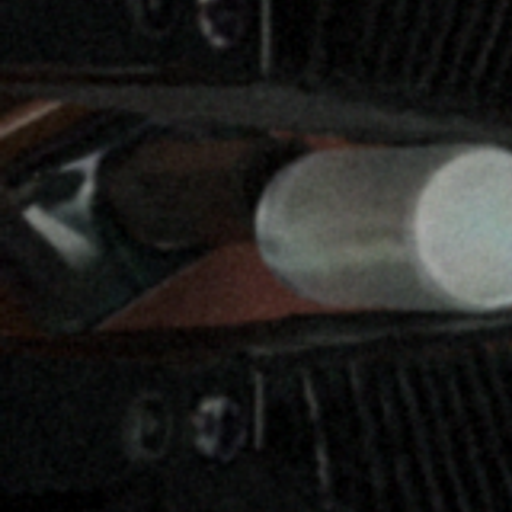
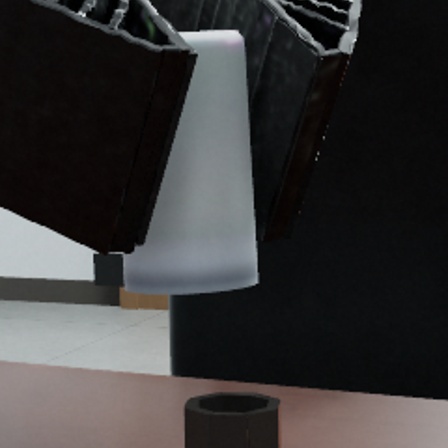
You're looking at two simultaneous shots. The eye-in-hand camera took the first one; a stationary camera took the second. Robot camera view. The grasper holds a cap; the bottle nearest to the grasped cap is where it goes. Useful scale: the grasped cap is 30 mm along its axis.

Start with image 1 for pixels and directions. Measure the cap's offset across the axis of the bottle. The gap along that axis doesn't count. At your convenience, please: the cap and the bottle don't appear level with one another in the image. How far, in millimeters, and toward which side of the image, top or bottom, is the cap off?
Toward the bottom, 4 mm
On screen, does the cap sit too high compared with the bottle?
No
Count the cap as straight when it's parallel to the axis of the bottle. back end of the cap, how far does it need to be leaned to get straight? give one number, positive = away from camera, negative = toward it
+3°
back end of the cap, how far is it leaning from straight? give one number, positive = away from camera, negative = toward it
-3°
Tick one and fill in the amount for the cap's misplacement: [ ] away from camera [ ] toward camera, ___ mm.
Toward camera, 2 mm
